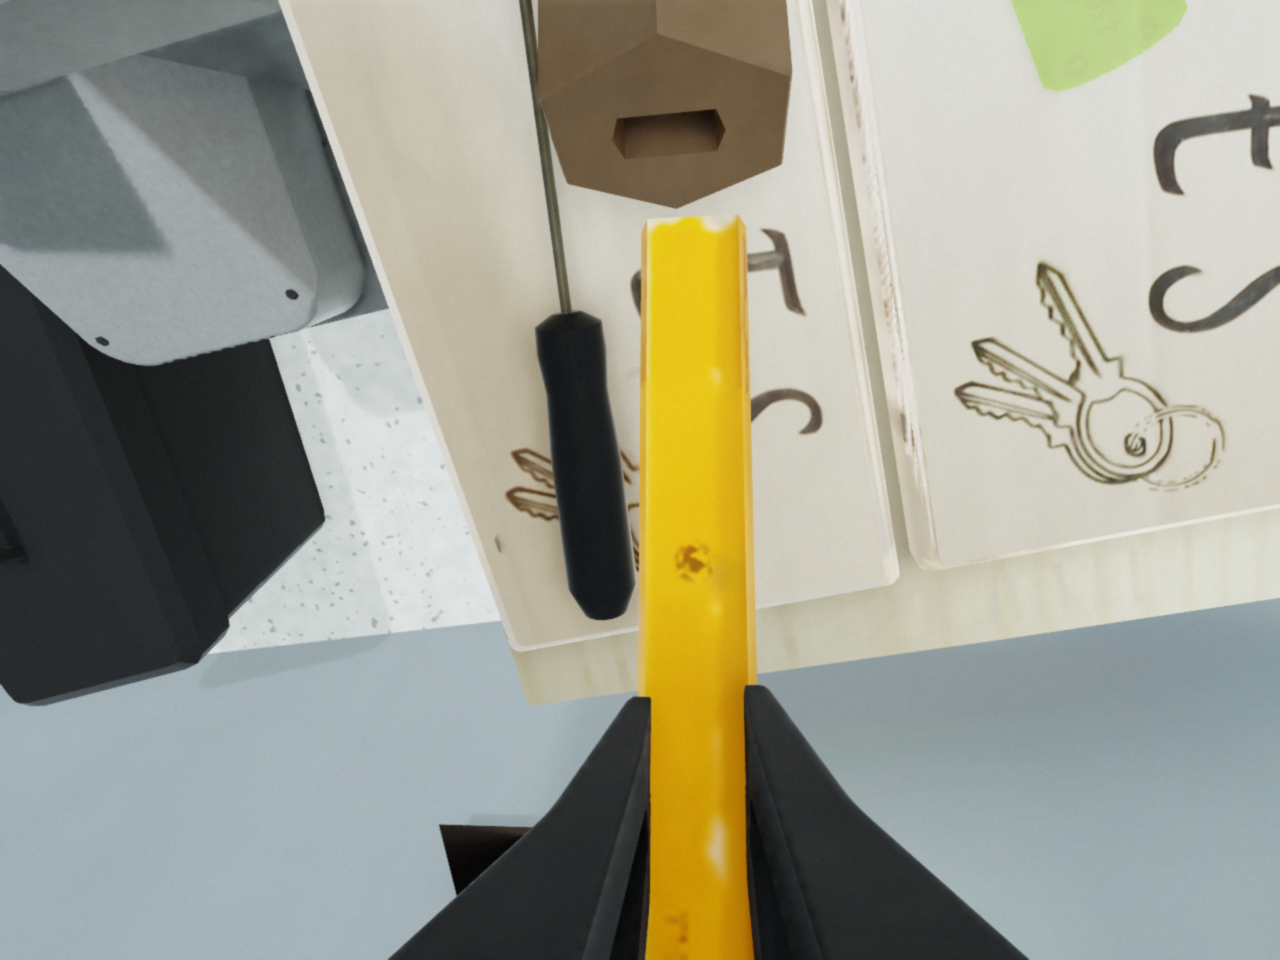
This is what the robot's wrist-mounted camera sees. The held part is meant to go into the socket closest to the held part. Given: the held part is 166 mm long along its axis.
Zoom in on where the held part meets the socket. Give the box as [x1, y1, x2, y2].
[310, 0, 1100, 790]
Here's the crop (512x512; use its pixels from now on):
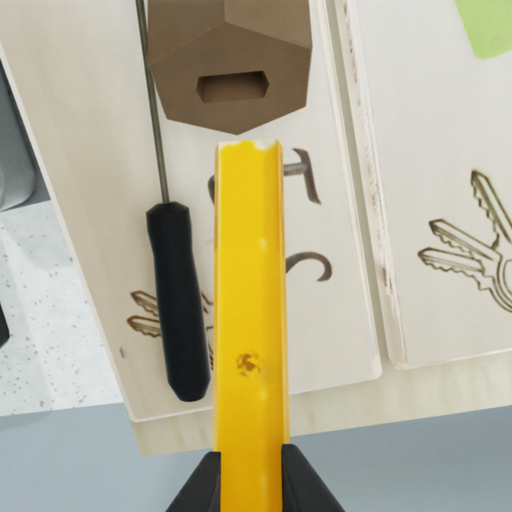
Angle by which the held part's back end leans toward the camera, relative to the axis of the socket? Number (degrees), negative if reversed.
-1
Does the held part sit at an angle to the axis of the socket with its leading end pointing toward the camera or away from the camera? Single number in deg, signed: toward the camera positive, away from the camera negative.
+1
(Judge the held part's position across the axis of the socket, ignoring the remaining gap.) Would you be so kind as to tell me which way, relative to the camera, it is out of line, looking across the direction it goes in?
Toward the camera
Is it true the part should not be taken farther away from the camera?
No
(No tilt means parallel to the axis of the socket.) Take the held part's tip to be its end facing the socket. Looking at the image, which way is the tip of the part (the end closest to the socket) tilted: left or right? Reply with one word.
right
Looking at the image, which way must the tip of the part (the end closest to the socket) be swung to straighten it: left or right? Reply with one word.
left
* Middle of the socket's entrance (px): [232, 87]
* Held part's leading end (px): [248, 149]
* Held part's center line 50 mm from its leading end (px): [250, 347]
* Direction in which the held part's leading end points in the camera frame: [0.01, -0.98, 0.21]
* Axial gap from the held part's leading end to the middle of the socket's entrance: 25.6 mm
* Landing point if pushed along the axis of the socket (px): [244, 60]
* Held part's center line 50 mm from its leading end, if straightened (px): [258, 346]
